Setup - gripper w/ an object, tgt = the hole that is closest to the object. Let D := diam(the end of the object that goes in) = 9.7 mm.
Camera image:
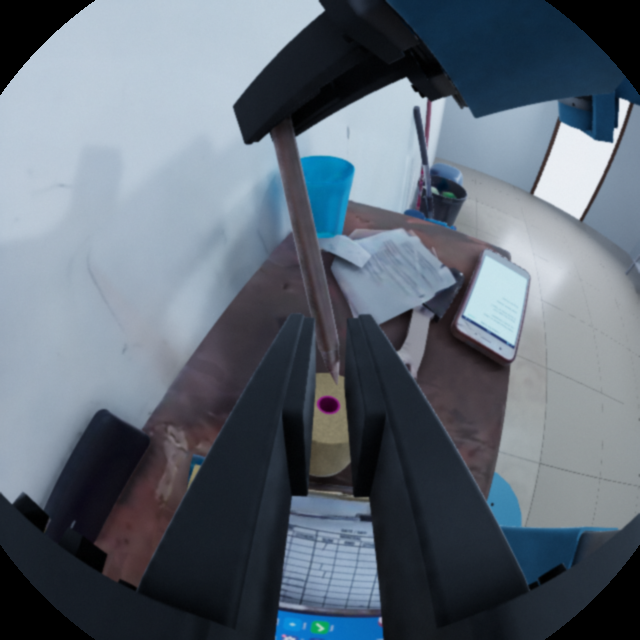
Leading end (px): [336, 384]
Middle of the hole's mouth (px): [328, 404]
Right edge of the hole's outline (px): [338, 407]
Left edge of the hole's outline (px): [319, 402]
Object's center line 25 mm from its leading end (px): [327, 338]
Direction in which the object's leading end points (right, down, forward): [0.20, 0.93, 0.29]
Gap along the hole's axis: 16.7 mm
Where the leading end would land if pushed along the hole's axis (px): [331, 404]
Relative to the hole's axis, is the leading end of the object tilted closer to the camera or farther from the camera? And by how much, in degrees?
13° closer
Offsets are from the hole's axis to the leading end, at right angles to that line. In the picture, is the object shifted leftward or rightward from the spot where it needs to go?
It's shifted rightward.
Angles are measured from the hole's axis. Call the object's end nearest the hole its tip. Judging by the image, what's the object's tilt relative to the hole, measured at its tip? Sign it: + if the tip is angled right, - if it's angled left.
22°
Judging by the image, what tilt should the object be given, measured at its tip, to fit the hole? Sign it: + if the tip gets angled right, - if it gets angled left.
-22°
